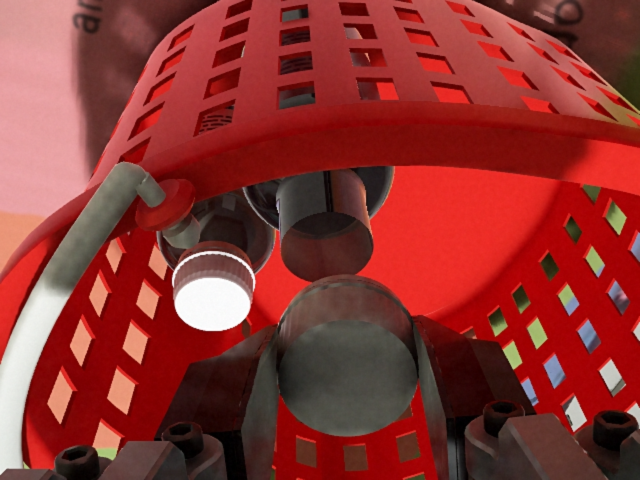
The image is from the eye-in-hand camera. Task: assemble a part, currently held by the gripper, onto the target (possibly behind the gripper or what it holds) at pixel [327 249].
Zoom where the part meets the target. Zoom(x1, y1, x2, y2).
zoom(240, 190, 530, 480)
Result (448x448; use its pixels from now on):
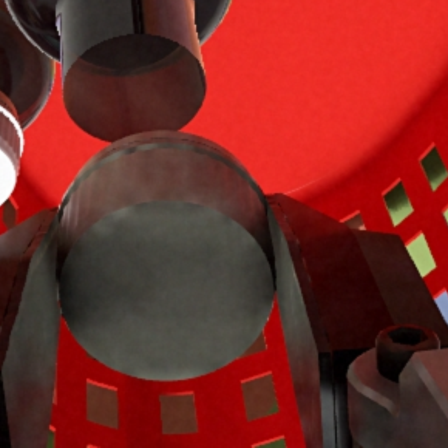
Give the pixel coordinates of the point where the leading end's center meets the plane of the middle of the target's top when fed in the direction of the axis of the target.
(151, 131)
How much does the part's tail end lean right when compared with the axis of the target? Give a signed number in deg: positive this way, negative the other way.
-3.2
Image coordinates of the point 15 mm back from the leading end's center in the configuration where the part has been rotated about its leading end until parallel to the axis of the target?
(174, 300)
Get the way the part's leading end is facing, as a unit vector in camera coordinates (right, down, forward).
[0.01, -0.40, 0.92]
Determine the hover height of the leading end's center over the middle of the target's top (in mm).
18.7 mm
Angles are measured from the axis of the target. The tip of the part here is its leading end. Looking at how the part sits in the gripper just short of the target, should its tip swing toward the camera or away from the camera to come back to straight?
Its tip should swing 16.1° toward the camera.
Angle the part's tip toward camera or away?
toward
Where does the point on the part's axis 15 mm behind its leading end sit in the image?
(165, 277)
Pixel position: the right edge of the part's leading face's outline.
(264, 208)
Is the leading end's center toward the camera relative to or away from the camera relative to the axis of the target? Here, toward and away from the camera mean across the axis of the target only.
Away
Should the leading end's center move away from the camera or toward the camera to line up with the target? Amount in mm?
Toward, 8.4 mm
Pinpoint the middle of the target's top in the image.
(134, 91)
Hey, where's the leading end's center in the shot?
(163, 218)
